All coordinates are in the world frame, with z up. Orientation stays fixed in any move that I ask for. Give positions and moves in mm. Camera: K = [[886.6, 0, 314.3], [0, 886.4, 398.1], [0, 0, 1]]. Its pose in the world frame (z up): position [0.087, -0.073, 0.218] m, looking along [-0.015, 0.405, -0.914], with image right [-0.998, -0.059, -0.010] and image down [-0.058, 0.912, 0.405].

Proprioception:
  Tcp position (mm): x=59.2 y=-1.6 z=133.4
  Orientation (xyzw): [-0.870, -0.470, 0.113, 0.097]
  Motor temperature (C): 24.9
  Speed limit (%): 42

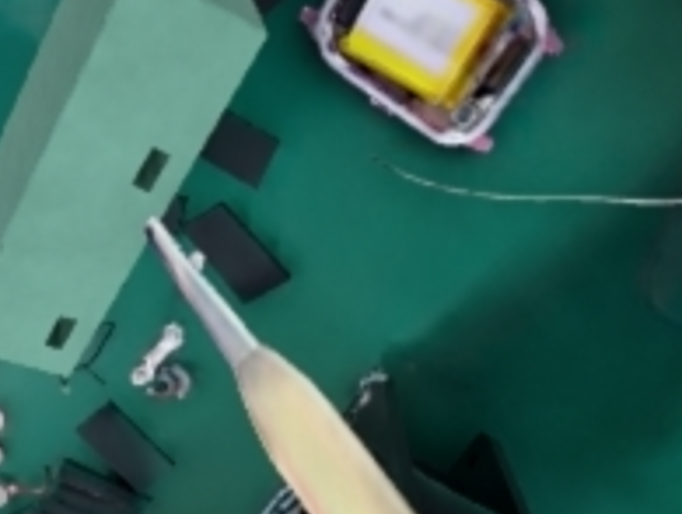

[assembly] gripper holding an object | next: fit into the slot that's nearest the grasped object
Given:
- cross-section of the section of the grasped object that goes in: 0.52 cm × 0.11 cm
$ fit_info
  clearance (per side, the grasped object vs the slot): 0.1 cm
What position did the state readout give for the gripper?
x=59.2 y=-1.6 z=133.4
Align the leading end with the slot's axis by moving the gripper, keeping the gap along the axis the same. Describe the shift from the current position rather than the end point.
x=-1.2 y=-6.2 z=2.1
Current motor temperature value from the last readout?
24.9 C
